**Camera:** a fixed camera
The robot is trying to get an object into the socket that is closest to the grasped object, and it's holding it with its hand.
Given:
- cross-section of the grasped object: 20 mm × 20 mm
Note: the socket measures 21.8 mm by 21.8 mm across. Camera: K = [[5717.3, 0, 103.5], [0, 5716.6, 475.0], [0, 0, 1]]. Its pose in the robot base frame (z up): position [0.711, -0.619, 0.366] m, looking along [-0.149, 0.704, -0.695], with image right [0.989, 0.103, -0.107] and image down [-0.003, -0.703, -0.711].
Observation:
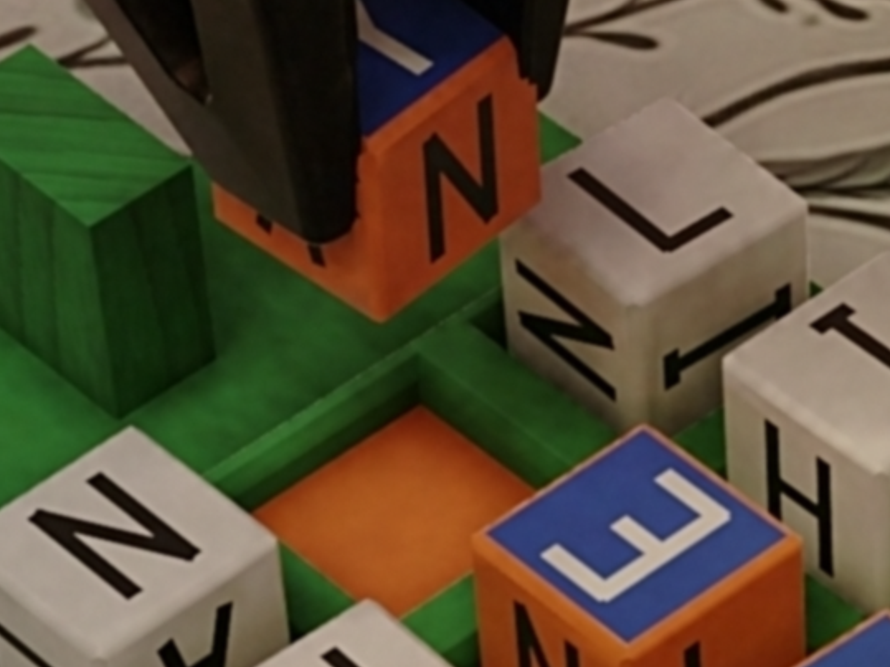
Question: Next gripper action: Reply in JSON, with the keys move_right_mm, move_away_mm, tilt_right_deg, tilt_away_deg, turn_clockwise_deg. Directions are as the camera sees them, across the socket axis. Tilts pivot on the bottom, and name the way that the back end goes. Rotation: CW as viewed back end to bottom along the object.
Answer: {"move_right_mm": -0.2, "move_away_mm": 0.1, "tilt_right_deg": -1, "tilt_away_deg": 2, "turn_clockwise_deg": 5}
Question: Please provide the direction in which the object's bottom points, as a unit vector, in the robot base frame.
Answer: [-0.02, 0.03, -1.00]
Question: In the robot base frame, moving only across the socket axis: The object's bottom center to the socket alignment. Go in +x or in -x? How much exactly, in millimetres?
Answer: -x, 0.2 mm
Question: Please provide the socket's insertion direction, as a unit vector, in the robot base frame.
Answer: [0.00, 0.00, -1.00]
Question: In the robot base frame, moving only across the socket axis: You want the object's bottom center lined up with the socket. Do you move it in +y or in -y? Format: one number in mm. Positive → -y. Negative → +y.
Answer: -0.1
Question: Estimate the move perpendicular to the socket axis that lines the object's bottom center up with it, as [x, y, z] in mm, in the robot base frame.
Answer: [-0.2, 0.1, 0.0]
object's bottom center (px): (378, 212)
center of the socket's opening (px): (403, 485)
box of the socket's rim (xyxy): [213, 353, 595, 623]
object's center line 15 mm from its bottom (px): (368, 78)
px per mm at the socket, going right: 11.6
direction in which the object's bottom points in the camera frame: [0.09, 0.69, 0.72]
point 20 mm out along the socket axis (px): (386, 316)
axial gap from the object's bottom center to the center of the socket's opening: 31.8 mm
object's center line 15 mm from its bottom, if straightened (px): (365, 74)
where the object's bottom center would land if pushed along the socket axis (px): (405, 485)
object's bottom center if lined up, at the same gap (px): (376, 211)
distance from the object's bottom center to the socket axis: 0.2 mm
